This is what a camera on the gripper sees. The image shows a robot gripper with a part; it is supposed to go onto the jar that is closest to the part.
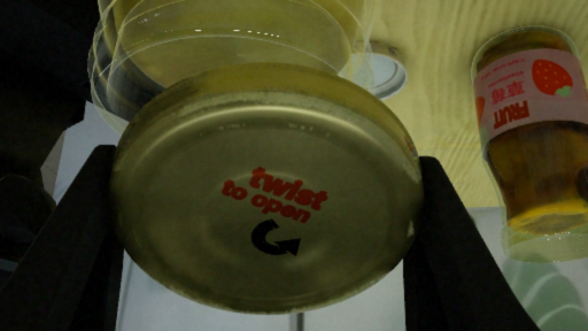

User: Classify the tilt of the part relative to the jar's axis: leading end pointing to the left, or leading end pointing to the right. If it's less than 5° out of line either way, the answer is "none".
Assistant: none
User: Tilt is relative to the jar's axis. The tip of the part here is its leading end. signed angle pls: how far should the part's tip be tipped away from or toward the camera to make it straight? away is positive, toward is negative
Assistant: -25°
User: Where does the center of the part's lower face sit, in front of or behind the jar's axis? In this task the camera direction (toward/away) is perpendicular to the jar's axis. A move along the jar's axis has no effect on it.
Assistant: behind
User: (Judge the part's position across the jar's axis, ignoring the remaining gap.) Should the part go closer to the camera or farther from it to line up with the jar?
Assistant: Closer
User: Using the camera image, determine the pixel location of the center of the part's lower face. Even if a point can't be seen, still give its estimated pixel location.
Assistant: (268, 192)
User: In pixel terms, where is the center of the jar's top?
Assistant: (232, 115)
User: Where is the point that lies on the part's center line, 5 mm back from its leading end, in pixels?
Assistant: (267, 211)
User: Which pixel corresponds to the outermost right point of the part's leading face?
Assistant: (417, 200)
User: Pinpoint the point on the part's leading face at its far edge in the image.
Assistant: (260, 288)
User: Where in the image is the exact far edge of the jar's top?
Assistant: (233, 172)
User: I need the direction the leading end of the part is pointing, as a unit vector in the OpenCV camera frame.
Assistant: [-0.01, -0.65, 0.76]
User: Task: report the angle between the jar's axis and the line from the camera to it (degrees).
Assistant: 60°
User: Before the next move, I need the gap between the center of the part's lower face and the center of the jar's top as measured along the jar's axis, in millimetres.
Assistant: 12.5 mm
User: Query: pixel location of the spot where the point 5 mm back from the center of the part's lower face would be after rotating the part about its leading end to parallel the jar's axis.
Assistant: (267, 217)
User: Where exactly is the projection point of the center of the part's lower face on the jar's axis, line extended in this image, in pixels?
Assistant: (228, 176)
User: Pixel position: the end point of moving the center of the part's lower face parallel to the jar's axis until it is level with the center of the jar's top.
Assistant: (269, 133)
